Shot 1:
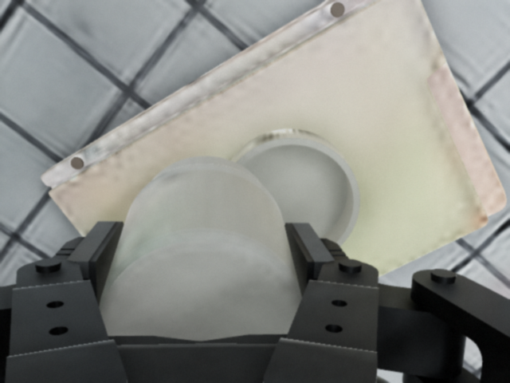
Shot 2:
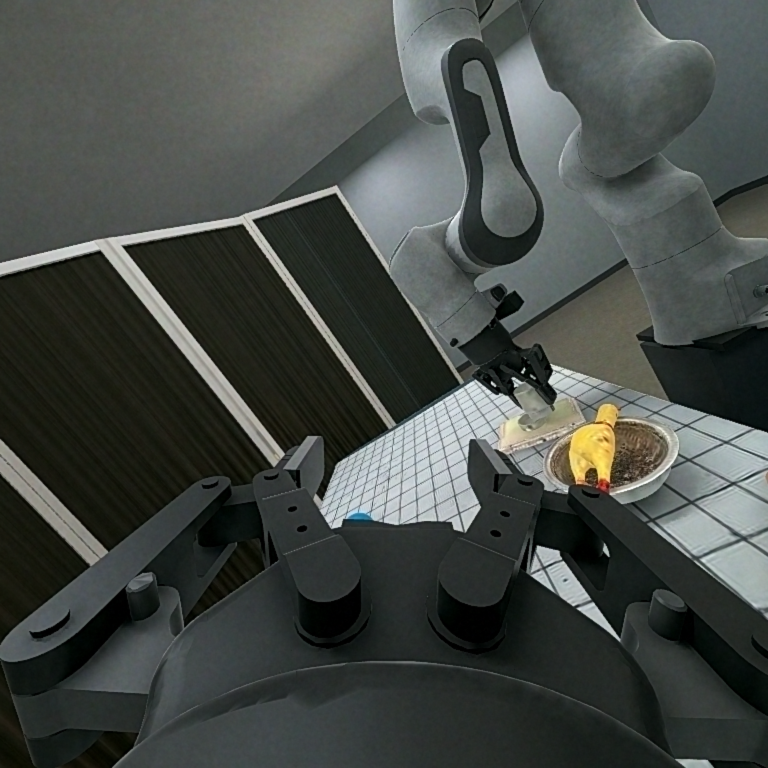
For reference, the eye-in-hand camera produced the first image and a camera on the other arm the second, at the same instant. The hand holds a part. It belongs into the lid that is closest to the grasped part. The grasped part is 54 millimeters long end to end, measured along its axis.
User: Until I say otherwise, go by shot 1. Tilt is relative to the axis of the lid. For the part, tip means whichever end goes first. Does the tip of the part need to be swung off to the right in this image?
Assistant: Yes.
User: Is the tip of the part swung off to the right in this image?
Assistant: No.
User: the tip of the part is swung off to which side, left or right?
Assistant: left
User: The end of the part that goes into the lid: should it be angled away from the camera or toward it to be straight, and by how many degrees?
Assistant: Away from the camera, 5°
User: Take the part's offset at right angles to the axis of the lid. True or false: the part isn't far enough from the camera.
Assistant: False
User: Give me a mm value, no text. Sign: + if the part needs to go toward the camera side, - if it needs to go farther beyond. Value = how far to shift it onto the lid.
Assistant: 1.0
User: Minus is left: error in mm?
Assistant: -27.5 mm
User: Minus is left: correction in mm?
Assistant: 27.5 mm
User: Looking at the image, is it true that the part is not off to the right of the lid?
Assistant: Yes
